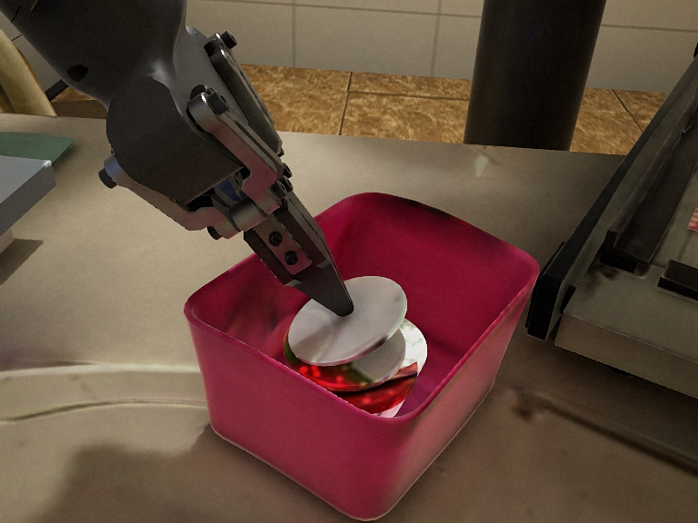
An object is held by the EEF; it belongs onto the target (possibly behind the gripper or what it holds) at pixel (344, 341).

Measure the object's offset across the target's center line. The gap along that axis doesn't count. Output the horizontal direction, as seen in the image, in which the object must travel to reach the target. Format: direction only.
left
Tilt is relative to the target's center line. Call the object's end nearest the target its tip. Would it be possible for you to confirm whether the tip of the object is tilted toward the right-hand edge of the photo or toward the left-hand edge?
It is tilted toward the right-hand edge.
